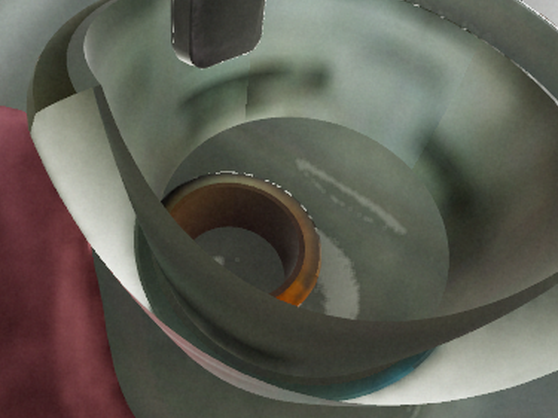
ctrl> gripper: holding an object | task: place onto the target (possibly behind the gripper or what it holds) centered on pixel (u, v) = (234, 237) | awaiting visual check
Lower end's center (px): (318, 210)
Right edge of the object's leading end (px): (464, 248)
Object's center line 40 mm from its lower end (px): (378, 52)
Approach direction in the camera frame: [-0.10, 0.58, 0.81]
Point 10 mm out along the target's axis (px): (235, 216)
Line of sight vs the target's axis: 27.6°
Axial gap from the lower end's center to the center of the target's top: 10.2 mm
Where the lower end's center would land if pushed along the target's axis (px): (308, 230)
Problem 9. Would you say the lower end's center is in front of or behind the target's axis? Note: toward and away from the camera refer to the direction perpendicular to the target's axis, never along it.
Behind
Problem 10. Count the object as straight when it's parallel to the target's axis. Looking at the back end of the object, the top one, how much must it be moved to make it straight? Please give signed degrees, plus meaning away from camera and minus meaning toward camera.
-3.2°
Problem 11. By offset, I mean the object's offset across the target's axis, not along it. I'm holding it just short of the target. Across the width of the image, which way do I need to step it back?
To the left.
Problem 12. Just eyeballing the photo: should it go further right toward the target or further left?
It should go further left.
